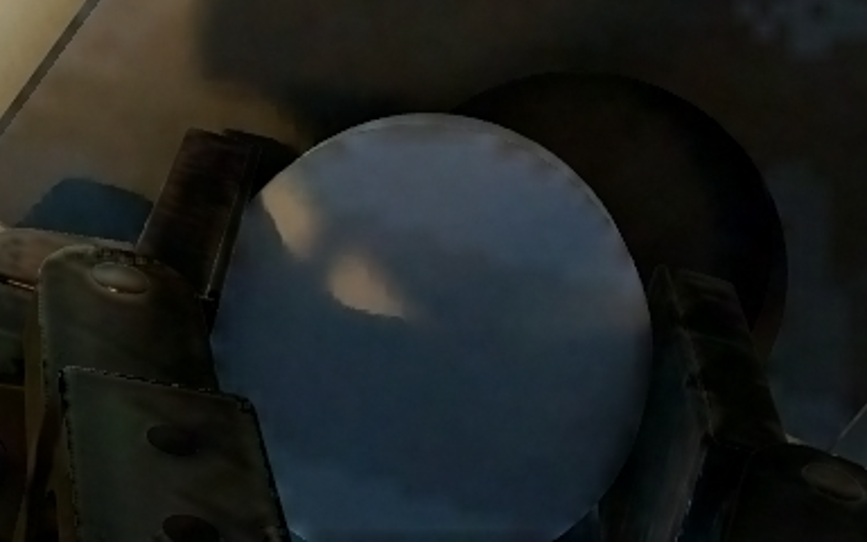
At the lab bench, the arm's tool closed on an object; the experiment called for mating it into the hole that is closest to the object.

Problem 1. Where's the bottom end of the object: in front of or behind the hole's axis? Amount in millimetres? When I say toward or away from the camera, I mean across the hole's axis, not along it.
1.0 mm behind
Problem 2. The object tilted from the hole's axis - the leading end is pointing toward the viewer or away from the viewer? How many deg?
9° away
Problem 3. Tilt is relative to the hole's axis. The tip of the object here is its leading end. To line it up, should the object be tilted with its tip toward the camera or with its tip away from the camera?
Tilt it 9° with its tip toward the camera.
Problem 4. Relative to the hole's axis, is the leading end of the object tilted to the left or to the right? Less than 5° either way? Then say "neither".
neither
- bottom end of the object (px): (429,322)
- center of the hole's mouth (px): (574,275)
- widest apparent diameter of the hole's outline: 422 px
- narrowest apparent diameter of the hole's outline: 400 px
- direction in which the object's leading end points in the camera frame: [0.12, 0.00, 0.99]
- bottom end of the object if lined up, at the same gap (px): (580,302)
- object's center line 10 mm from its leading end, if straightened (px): (428,358)
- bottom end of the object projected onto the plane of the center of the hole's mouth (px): (430,295)
